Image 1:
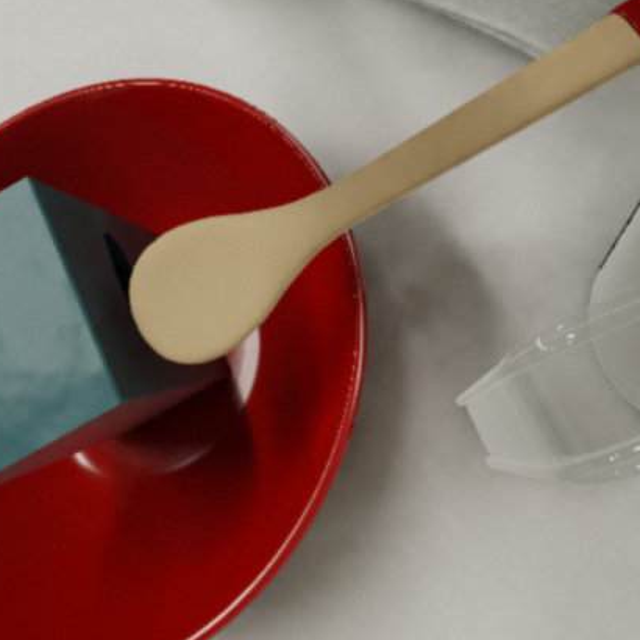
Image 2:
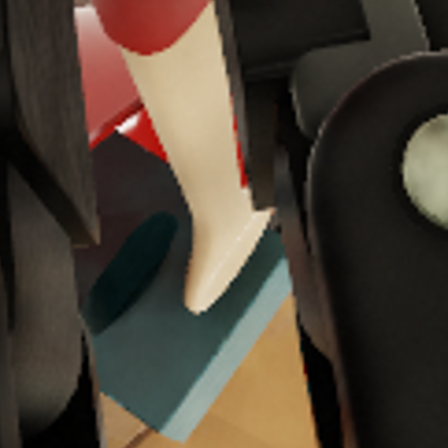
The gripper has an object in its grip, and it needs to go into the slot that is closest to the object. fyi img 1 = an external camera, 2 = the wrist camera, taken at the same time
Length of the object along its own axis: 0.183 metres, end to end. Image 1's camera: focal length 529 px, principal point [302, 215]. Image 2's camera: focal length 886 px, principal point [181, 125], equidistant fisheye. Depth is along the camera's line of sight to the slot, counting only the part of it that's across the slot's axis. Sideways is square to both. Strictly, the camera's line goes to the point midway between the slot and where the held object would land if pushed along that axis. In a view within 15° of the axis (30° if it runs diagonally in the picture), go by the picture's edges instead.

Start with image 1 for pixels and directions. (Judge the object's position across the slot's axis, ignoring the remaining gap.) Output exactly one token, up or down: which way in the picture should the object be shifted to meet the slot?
up
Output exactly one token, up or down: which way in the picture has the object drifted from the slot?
down
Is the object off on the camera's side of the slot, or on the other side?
the camera's side
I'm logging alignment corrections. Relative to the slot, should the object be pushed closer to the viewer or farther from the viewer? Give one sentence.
It should be pushed farther from the viewer.
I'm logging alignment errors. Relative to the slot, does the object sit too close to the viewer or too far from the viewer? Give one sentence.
It sits too close to the viewer.
